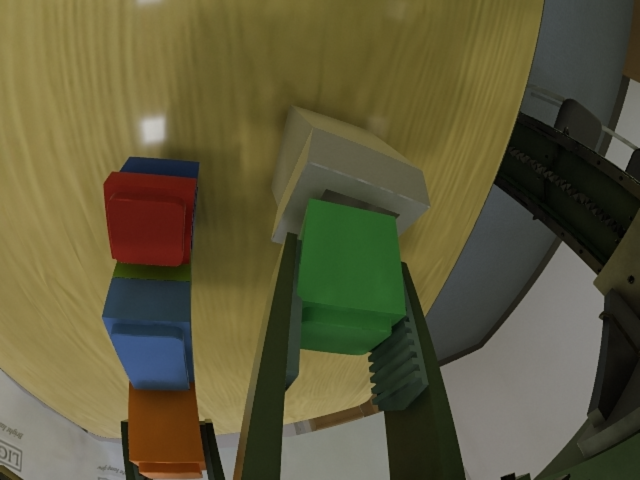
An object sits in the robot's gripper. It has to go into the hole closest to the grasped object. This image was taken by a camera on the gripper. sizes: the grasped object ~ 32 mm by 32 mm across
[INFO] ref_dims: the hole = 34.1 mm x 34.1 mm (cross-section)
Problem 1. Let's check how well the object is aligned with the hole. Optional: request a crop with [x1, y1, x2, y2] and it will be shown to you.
[130, 100, 480, 450]
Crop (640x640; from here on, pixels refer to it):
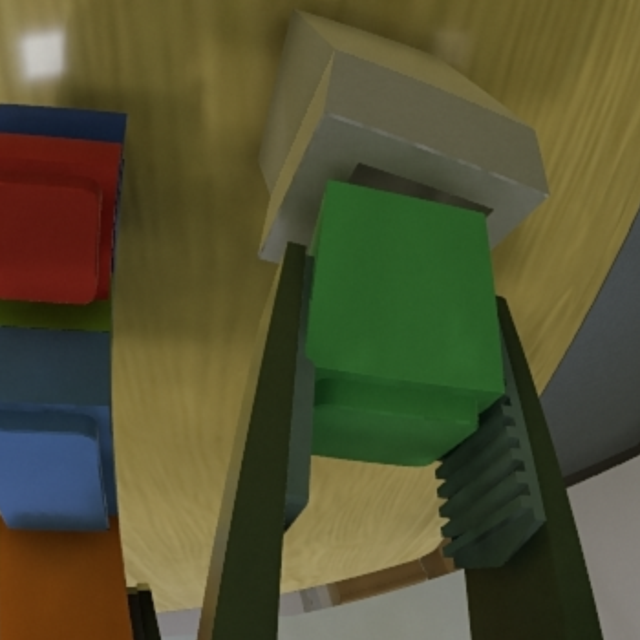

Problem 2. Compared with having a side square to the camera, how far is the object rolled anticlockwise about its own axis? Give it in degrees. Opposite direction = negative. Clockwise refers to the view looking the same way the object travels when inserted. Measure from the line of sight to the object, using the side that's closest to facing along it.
-14.6

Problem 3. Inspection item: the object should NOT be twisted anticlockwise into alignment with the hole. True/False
True

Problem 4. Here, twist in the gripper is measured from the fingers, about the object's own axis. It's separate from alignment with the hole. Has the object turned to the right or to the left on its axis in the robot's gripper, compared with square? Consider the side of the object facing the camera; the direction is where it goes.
left

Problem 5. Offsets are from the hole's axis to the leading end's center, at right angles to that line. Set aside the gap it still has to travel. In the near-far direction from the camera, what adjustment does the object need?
Move it farther from the camera.

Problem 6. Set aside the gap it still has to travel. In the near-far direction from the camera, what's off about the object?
It's too near the camera.

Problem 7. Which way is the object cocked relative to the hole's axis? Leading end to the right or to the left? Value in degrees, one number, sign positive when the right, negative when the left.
-0.7

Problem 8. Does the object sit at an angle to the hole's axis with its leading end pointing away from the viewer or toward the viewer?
away
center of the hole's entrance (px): (397, 228)
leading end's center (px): (387, 246)
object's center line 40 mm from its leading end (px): (380, 424)
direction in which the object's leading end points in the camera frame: [0.07, -0.78, 0.62]
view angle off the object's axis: 50.2°
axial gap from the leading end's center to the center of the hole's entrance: 12.2 mm
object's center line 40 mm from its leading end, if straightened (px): (377, 429)
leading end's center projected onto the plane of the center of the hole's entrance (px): (389, 203)
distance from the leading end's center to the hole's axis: 9.7 mm
